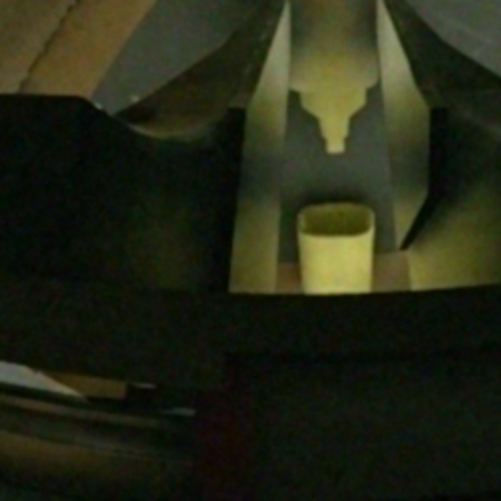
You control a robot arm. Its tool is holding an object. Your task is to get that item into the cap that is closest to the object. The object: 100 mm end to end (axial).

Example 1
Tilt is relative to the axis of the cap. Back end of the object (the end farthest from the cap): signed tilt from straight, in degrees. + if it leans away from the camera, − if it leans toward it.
3°
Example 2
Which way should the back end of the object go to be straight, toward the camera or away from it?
Toward the camera, by 3°.
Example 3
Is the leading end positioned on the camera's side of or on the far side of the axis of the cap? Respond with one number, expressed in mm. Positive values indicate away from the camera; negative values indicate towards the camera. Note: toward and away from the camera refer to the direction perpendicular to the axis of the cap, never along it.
-9.0
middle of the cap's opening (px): [335, 220]
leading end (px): [335, 150]
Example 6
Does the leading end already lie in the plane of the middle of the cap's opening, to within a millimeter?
no
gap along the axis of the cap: 35.2 mm
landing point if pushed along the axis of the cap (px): [337, 240]
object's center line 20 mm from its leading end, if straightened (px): [333, 89]
